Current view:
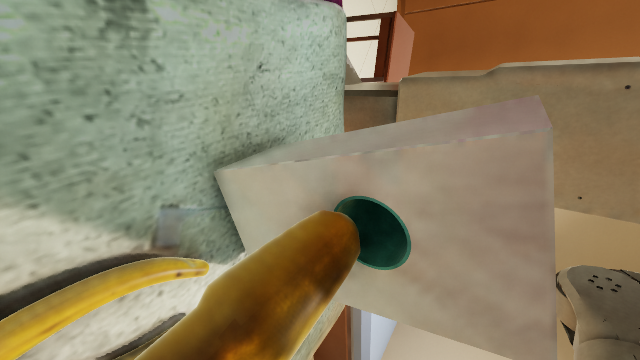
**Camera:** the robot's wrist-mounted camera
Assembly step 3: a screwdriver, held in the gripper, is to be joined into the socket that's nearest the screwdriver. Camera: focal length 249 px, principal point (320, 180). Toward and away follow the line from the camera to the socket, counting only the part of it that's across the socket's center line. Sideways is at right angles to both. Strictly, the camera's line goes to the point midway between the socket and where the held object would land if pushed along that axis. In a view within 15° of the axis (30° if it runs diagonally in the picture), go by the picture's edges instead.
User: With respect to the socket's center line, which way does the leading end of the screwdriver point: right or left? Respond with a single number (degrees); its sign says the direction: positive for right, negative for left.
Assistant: +2

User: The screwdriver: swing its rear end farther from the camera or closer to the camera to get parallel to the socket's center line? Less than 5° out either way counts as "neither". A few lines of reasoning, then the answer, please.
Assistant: If it were straight, the screwdriver would be seen about 46° from end-on
It's seen about 59° from end-on
Its rear end leans 59 - 46 = 13° farther from the camera, so its leading end points closer to the camera
=> closer
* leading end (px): (345, 225)
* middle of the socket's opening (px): (368, 234)
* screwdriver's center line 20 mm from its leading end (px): (302, 267)
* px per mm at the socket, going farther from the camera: 2.1
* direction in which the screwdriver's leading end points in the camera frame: [0.67, -0.50, 0.55]
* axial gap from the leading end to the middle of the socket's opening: 4.7 mm
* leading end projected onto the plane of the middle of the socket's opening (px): (352, 218)
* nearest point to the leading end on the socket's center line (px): (361, 241)
